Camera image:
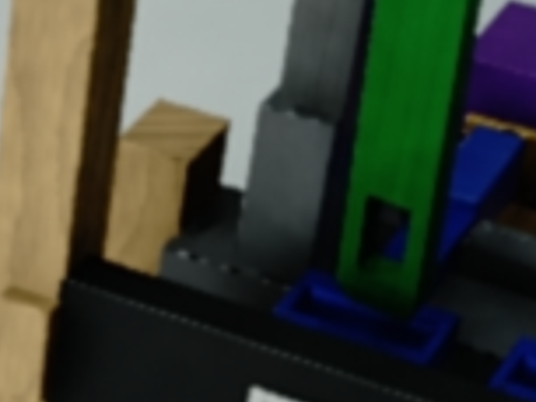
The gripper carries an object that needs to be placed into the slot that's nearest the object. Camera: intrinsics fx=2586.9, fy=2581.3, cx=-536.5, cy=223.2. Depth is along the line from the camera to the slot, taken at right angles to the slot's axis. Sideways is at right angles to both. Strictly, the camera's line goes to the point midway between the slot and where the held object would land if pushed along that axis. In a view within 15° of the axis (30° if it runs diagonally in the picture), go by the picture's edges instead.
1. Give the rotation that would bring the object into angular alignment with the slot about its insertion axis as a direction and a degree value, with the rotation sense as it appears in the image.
anticlockwise 7.4 deg
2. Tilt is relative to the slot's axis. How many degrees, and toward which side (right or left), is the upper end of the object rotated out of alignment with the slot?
1.7° to the left
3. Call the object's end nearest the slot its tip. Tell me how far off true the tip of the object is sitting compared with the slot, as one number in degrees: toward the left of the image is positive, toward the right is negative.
-1.7°
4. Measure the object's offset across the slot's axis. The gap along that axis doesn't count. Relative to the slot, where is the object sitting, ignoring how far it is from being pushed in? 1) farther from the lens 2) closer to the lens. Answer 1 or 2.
1
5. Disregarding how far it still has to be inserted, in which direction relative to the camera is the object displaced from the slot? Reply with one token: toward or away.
away
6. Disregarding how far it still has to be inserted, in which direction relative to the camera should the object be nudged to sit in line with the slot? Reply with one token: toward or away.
toward
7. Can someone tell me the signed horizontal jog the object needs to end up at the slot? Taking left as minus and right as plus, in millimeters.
-1.9 mm
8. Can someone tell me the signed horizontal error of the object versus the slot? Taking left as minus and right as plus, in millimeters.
+1.9 mm
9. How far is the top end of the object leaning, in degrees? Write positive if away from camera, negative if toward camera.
-5.4°
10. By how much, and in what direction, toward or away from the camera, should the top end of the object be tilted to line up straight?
5.4° away from the camera
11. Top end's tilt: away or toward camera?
toward
